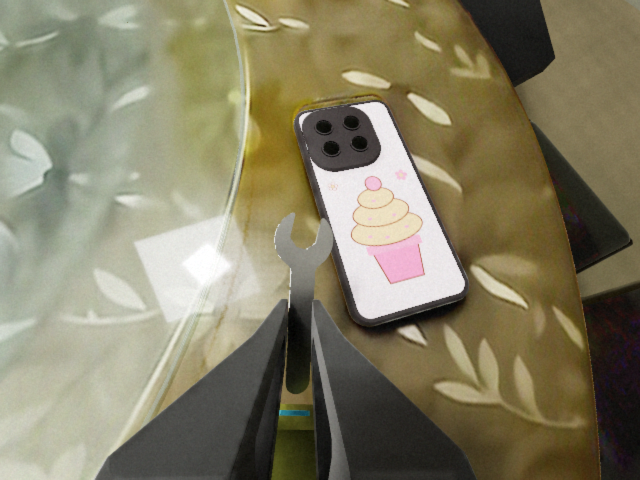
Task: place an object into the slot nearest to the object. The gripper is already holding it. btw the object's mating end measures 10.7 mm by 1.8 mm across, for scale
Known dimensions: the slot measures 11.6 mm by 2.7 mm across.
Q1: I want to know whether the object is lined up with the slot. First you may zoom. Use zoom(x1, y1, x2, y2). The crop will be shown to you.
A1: zoom(230, 320, 370, 460)
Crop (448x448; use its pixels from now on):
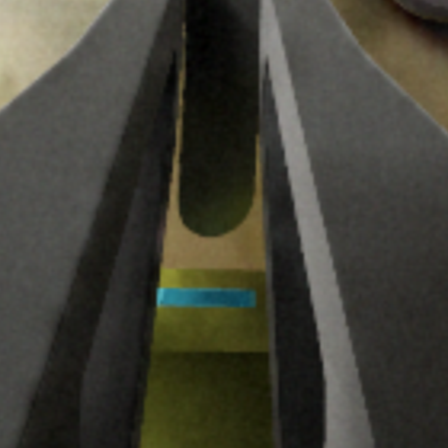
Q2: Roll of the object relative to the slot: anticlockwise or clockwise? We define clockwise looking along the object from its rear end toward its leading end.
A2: Anticlockwise
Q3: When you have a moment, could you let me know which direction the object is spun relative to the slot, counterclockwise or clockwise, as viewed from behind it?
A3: Counterclockwise
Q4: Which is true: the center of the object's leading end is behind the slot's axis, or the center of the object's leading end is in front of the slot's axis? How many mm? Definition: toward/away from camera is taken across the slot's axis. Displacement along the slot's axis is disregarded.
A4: 5 mm behind
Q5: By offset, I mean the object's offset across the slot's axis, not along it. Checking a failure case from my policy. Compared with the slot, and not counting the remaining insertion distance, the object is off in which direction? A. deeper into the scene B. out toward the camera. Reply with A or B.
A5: A
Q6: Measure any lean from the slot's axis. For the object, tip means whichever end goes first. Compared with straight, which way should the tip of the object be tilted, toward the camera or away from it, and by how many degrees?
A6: Away from the camera, 4°
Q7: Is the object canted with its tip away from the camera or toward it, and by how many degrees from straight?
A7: Tip toward the camera, 4°
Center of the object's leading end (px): (213,233)
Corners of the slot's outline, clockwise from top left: (163,288), (249,290), (249,306), (160,304)
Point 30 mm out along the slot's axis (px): (216,81)
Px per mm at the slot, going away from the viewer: 5.8
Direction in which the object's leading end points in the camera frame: [-0.05, 1.00, 0.03]
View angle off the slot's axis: 50°
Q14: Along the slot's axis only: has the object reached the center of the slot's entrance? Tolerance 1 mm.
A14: No
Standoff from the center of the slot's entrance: 5 mm
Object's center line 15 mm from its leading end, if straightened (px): (218,130)
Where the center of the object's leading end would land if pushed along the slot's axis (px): (212,268)
